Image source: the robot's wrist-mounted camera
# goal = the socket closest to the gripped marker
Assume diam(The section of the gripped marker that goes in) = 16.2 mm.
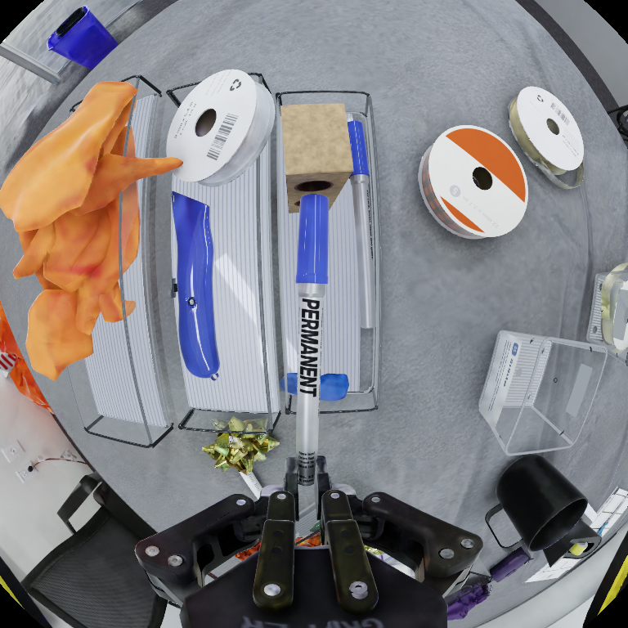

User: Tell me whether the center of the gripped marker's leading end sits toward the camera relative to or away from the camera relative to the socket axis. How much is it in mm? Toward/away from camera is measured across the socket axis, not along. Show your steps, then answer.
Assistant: Leading end at (314, 198), socket at (313, 186)
Gap along the axis ≈ 7.2 mm
Pushed straight in, it lands at (313, 186)
Its miss has a component of 0.1 px toward the camera
Scale that way ≈ 0.5 px/mm
Offset = 0.1 / 0.5 = 0.2 mm
So: 0.2 mm toward

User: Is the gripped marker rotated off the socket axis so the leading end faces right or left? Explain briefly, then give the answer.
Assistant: Leading end at (314, 198)
50 mm back along its center line: (311, 289)
If it were straight, that would be at (322, 288)
The difference has a component of 10.9 px left
At about 1.87 px/mm, that's 10.9 / 1.87 = 5.8 mm
Its back end leans asin(5.8 / 50) = 7° that way, so its leading end points right
So: Right

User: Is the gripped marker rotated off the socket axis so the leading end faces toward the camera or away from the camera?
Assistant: Away
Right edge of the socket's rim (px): (331, 185)
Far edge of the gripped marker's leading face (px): (314, 203)
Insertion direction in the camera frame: [-0.09, -0.98, -0.16]
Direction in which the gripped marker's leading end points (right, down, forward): [0.03, -1.00, -0.05]
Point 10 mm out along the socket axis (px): (315, 203)
